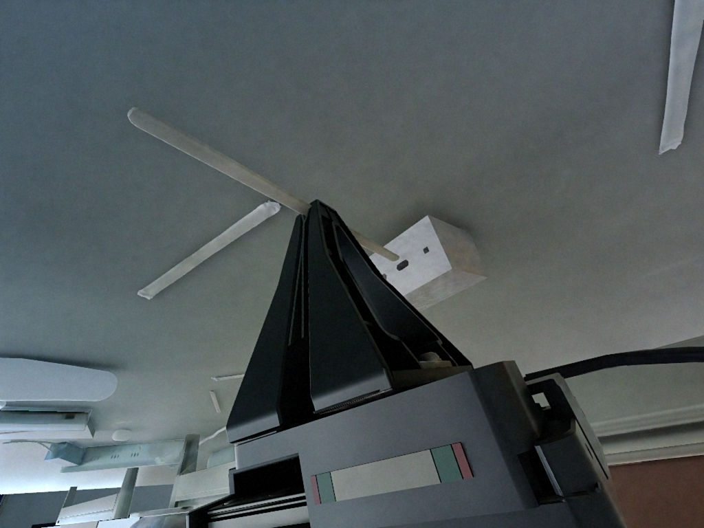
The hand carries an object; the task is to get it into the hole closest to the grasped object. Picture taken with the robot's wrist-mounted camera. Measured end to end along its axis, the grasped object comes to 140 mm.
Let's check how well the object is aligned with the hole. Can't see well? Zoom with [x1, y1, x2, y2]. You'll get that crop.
[330, 210, 430, 310]
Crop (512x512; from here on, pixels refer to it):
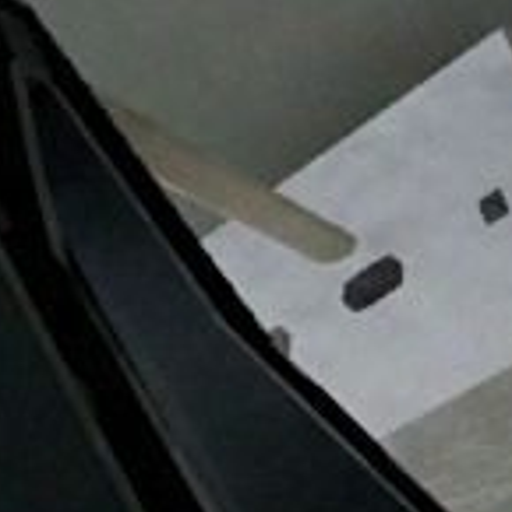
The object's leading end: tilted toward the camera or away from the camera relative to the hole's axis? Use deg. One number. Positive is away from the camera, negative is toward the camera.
8
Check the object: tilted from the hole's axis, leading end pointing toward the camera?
No
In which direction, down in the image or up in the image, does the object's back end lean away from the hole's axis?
Up
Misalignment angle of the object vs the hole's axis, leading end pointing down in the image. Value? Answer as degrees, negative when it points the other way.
8
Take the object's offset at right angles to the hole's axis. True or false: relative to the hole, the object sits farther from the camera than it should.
True
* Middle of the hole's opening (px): (372, 283)
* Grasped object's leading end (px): (344, 254)
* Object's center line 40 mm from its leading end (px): (155, 150)
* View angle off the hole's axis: 36°
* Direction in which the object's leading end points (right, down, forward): [0.56, 0.24, 0.79]
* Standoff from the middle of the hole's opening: 3.8 mm
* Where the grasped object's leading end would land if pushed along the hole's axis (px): (364, 258)
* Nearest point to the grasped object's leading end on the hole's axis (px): (352, 279)
